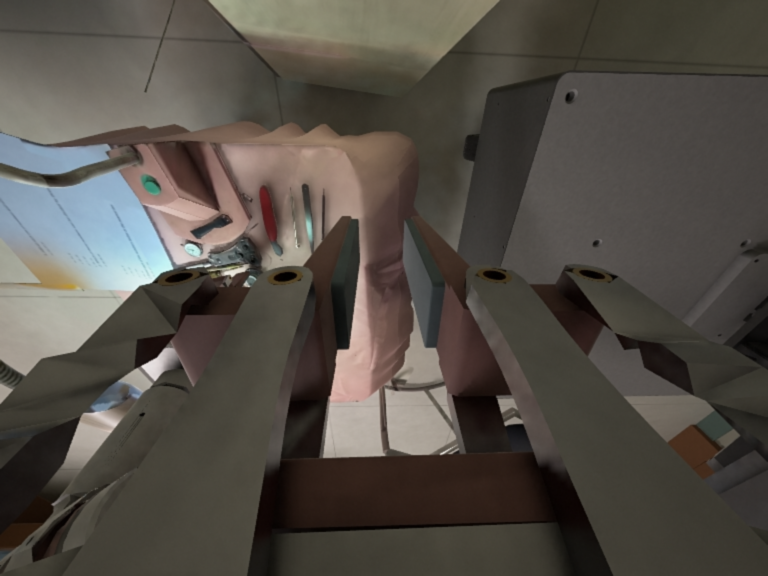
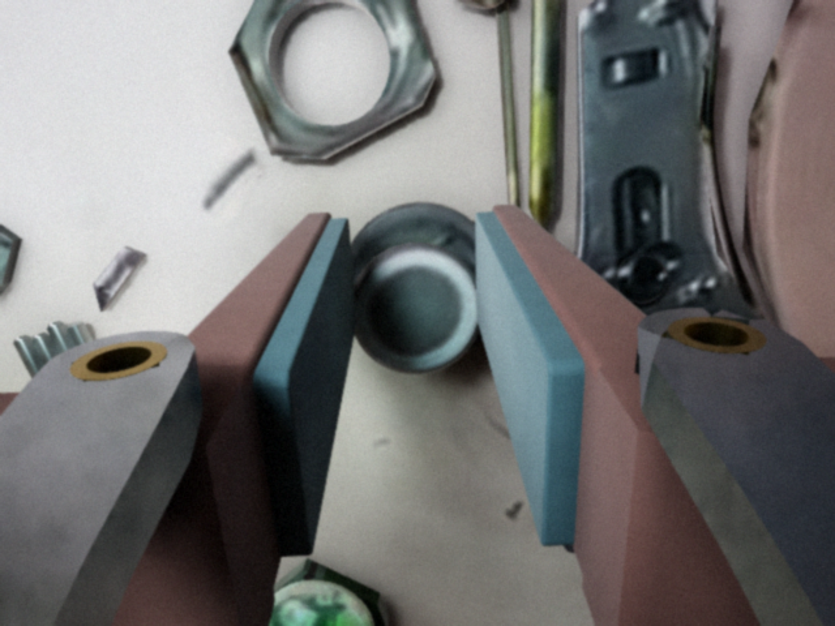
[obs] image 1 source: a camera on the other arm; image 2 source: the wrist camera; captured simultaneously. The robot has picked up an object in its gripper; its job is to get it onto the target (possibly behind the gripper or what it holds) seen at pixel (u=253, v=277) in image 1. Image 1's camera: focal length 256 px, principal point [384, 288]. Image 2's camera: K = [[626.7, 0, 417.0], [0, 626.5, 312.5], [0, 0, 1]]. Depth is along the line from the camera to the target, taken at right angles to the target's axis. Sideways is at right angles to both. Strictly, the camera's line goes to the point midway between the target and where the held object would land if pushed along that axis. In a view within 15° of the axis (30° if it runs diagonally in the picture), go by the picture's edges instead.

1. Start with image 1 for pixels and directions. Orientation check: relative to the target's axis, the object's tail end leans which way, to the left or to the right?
Left

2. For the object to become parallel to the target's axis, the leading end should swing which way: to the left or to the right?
Left

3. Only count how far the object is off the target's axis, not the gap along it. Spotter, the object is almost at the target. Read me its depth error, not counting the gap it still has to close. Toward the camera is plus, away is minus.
+1.1 mm

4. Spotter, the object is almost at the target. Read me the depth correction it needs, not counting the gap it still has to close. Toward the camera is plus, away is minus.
-1.1 mm
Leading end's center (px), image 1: [252, 280]
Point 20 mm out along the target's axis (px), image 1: [248, 284]
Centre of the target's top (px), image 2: [420, 288]
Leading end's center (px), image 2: [416, 308]
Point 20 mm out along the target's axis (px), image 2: [414, 311]
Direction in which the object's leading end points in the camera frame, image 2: [-0.01, -0.14, 0.99]
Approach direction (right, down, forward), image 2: [0.05, -0.23, 0.97]
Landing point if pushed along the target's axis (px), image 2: [419, 296]
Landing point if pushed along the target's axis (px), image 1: [254, 277]
